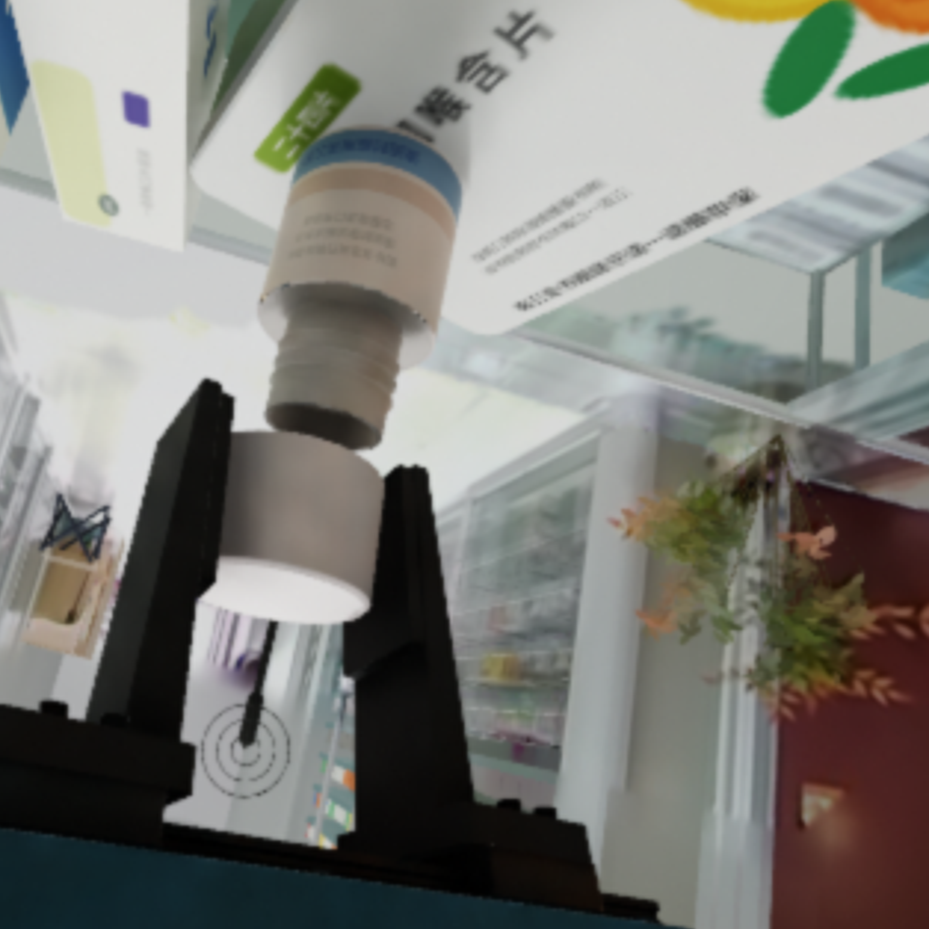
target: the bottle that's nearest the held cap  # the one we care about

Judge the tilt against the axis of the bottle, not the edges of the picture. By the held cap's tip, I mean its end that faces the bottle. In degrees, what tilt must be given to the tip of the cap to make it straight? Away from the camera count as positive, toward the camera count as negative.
-6.8°

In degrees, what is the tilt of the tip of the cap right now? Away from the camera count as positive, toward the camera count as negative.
+6.8°

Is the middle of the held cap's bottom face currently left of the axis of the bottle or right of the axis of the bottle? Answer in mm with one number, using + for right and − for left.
-4.7

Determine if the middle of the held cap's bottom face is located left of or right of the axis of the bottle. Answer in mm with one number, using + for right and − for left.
-4.7

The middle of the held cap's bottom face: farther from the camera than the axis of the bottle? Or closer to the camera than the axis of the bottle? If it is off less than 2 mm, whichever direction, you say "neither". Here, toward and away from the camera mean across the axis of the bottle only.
neither

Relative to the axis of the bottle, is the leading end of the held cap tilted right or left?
left

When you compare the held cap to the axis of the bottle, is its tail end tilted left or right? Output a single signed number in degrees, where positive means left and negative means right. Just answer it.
-3.3

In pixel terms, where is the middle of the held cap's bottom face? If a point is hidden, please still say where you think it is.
[289, 475]

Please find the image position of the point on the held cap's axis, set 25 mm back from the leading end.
[269, 588]

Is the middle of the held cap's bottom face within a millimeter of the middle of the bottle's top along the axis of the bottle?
no

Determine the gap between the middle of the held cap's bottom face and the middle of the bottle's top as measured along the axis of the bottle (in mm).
12.0 mm
